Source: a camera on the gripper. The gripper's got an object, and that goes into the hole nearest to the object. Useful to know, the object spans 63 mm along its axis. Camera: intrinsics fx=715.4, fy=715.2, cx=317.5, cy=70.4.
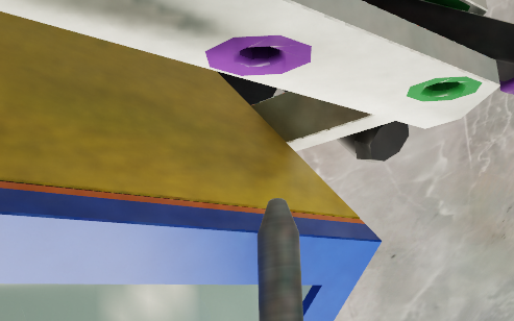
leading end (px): (277,199)
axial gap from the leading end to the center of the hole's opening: 24.7 mm
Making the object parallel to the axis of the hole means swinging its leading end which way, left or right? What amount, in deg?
1° left
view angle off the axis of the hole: 68°
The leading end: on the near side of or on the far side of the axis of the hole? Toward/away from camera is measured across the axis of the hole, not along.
near side
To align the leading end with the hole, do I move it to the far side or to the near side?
far side
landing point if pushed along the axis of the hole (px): (269,42)
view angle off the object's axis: 76°
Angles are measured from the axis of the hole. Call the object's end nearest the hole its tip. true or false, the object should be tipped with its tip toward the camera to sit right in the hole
true
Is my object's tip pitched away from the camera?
Yes.
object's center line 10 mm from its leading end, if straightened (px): (280,271)
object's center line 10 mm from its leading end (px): (279,270)
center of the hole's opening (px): (259,56)
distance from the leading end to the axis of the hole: 6.2 mm
